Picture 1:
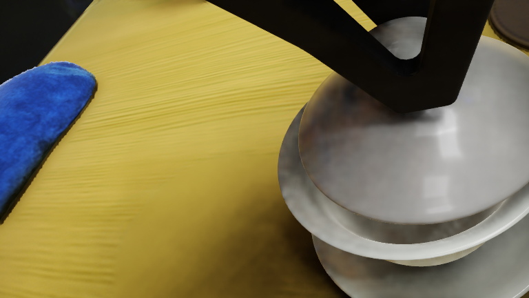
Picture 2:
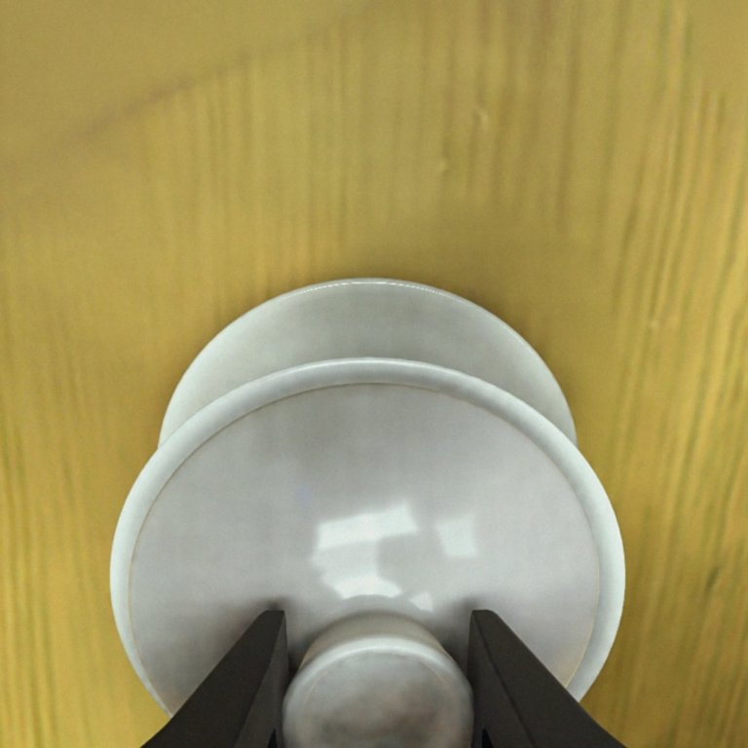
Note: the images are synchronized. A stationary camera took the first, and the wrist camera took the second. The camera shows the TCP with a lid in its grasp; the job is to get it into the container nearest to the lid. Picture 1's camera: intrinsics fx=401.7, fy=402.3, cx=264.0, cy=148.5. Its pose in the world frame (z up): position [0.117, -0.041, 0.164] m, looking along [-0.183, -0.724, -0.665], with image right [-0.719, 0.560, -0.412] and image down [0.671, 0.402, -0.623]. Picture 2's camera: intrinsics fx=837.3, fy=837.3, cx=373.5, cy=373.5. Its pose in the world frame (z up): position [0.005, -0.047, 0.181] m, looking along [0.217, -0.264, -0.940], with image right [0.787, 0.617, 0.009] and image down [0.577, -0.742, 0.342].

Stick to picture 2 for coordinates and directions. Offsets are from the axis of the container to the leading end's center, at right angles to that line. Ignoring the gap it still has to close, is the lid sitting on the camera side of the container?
Yes
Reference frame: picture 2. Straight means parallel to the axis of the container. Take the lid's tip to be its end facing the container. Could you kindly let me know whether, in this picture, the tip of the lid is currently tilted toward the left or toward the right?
The tip is tilted toward the left.
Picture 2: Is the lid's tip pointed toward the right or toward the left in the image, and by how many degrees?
Toward the left, 3°
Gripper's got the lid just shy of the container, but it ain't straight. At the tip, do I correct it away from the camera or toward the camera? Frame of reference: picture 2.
Toward
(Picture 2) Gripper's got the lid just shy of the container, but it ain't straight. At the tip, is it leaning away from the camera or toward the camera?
Away
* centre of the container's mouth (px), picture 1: (399, 135)
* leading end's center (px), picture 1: (412, 117)
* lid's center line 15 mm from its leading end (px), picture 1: (405, 83)
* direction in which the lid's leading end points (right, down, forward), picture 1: [0.40, 0.58, 0.71]
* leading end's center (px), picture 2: (366, 600)
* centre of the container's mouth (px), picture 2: (366, 600)
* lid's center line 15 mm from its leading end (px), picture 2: (372, 659)
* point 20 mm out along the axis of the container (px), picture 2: (366, 680)
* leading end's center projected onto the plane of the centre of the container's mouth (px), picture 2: (366, 573)
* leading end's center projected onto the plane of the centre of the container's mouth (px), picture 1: (416, 133)
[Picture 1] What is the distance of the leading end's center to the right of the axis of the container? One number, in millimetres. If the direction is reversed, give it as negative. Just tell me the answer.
5.3
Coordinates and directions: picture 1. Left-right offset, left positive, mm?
-5.3 mm
